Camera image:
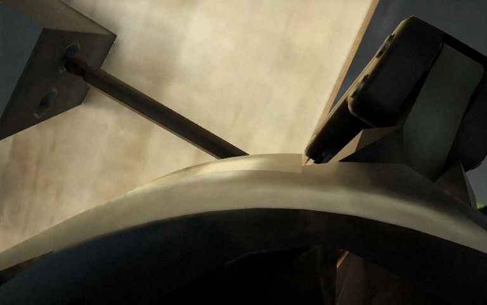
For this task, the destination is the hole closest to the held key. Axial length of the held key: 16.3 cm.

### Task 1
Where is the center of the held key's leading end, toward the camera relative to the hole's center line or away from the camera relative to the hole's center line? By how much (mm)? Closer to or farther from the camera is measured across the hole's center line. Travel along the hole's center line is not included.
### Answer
3.3 mm toward

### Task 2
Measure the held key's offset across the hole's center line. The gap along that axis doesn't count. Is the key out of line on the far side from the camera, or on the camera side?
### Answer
On the camera side, 3.3 mm.

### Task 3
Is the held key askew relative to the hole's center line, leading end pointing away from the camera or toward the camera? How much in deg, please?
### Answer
4° away

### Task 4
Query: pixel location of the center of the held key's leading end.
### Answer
(68, 62)

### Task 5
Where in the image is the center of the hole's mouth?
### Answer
(69, 56)

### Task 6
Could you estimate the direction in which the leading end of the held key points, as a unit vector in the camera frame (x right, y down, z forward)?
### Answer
[-0.85, -0.50, -0.15]

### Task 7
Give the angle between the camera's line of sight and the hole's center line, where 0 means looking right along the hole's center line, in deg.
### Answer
74

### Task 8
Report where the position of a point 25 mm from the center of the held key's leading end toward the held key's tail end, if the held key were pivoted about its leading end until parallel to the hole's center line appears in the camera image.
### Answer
(122, 94)

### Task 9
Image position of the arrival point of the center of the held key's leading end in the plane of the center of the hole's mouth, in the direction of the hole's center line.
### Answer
(64, 60)
